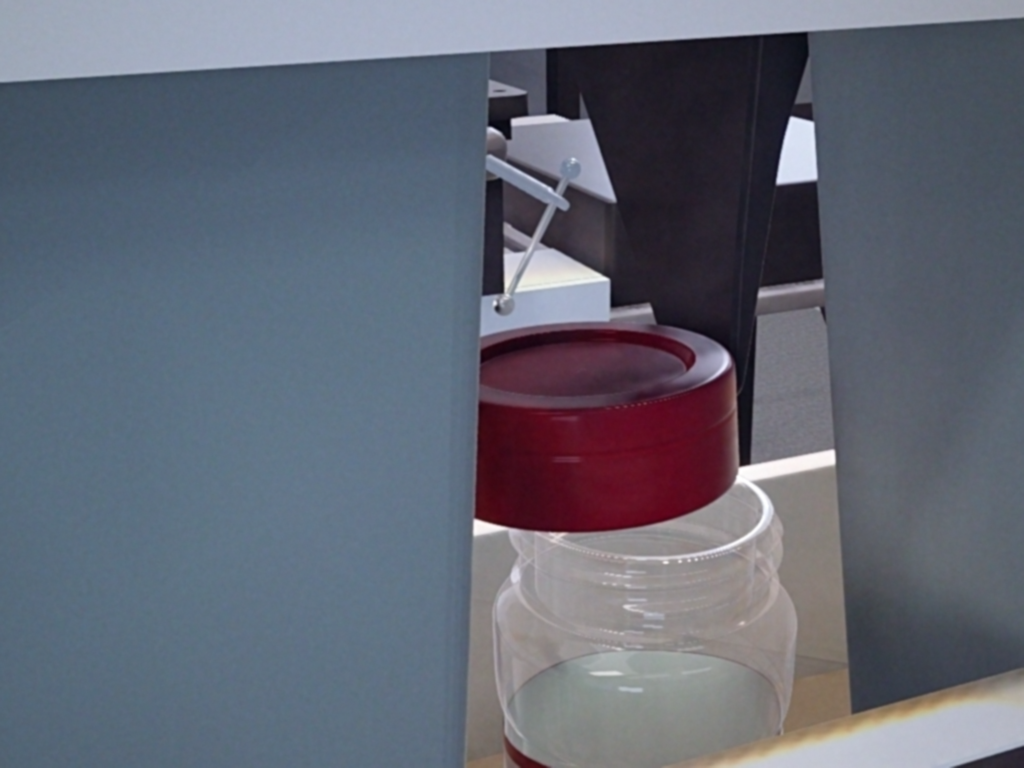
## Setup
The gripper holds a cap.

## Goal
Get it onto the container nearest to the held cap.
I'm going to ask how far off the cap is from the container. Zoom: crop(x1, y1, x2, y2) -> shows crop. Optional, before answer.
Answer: crop(250, 120, 830, 700)
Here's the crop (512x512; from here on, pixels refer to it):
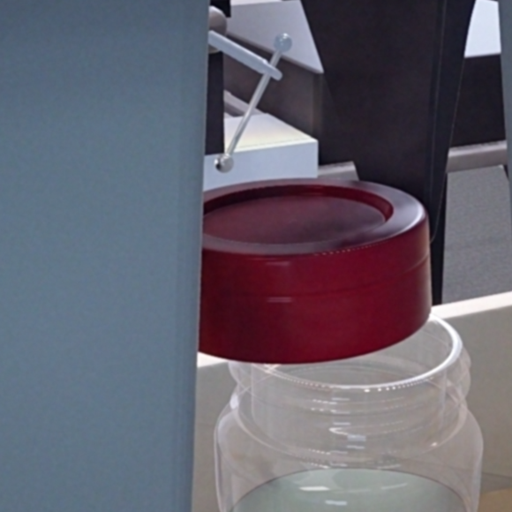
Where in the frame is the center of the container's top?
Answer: x=349, y=338
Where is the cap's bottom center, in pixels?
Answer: x=294, y=310
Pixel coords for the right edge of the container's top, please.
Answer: x=464, y=340
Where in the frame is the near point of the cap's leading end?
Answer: x=290, y=365
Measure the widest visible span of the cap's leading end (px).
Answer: 273
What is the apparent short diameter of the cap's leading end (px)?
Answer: 100
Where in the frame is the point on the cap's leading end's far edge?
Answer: x=297, y=265
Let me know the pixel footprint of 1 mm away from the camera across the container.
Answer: 2.6
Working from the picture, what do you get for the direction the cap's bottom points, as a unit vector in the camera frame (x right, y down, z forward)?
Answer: [0.06, 0.95, 0.30]
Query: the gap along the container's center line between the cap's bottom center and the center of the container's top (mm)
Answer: 4
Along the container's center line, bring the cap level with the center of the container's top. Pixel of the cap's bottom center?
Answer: x=294, y=332
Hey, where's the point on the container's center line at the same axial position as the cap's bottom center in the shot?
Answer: x=350, y=315
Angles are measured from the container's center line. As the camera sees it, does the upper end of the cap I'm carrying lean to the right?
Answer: No
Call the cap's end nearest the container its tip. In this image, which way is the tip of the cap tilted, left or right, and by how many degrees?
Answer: Right, 2.3 degrees
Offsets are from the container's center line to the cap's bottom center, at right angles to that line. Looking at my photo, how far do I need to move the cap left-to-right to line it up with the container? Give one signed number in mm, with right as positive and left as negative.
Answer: +9 mm
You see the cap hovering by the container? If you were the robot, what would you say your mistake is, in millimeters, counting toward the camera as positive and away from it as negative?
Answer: -2 mm
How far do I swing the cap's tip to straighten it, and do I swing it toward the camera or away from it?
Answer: 1.9°, away from the camera
